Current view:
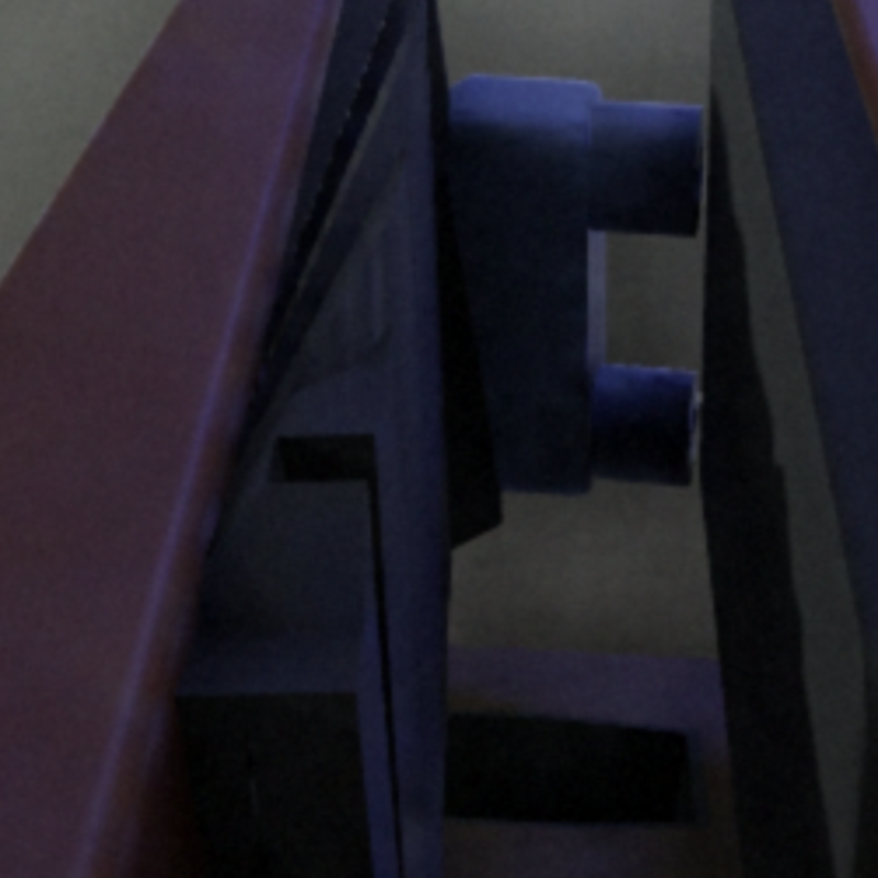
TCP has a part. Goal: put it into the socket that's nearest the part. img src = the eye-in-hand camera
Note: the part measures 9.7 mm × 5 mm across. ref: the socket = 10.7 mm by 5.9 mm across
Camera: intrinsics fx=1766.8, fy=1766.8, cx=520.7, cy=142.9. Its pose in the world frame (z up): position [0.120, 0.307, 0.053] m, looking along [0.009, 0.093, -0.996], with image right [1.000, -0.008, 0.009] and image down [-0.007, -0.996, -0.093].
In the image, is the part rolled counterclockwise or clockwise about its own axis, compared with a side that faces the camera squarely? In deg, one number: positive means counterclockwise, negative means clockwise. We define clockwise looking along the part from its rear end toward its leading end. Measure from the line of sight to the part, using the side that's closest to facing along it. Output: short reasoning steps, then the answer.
Across its leading end, its midline runs from (462, 462) to (692, 482)
Square to the camera, that would run from (460, 474) to (692, 470)
So it's rolled about 9° clockwise
So: -9
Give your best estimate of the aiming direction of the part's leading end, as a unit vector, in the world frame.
[0.03, -0.78, -0.62]
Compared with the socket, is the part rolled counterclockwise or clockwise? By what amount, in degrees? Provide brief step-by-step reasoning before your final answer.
Across its leading end, its midline runs from (462, 462) to (692, 482)
Matched to the socket, that would run from (460, 475) to (692, 468)
So it's rolled about 10° clockwise
So: 10 degrees clockwise
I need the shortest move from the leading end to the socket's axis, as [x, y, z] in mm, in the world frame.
[-0.1, -3.4, 6.8]
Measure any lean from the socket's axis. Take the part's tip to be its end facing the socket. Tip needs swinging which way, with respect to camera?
Toward the camera.
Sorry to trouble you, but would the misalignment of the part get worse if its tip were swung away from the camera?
Yes
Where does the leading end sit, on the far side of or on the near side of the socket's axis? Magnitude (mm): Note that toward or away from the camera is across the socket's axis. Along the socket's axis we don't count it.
7.6 mm to the far side
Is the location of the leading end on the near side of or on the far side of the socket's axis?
far side
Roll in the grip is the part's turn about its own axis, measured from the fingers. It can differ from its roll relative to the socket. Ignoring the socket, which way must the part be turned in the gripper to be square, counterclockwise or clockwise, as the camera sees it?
It must be turned counterclockwise in the gripper.
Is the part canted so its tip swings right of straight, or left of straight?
Right
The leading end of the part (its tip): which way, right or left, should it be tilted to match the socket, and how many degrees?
Left, 5°
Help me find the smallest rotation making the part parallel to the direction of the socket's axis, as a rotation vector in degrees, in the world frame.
[-11, 4, -5]
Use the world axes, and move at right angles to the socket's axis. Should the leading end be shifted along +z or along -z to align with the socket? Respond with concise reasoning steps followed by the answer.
Move right ≈ 0.7 mm, along [0.99, -0.12, 0.05]
Move to the far side ≈ -7.6 mm, along [0.10, 0.45, -0.89]
z: 0.7 × 0.05 + -7.6 × -0.89 = 6.8 mm
So: +z
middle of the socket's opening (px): (560, 769)
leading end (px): (576, 472)
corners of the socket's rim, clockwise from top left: (429, 712), (685, 726), (700, 831), (423, 816)
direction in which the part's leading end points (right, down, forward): [0.03, 0.84, 0.54]
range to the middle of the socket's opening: 7.5 cm
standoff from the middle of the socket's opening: 9.0 mm
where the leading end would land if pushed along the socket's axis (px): (557, 648)
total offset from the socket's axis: 7.6 mm
